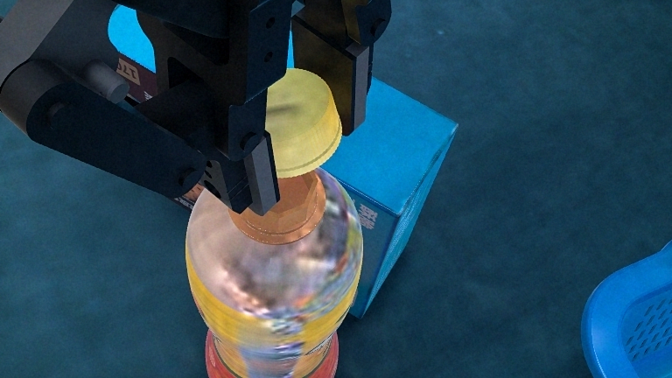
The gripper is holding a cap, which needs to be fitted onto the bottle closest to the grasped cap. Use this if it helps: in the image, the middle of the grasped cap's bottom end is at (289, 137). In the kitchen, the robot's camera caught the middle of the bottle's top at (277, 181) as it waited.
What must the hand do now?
Swing the cap's back end 16° right and 12° toward the camera, pivoting on its leading end. Shift the cap 2.5 mm left and 3.0 mm toward the camera. Then push it straight on.
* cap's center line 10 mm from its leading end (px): (282, 113)
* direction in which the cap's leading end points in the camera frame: [0.17, 0.62, 0.76]
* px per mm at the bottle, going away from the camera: 2.9
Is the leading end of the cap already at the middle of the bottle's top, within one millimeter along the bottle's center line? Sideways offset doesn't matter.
no
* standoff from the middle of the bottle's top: 21.9 mm
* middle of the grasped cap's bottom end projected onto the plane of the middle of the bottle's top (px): (286, 173)
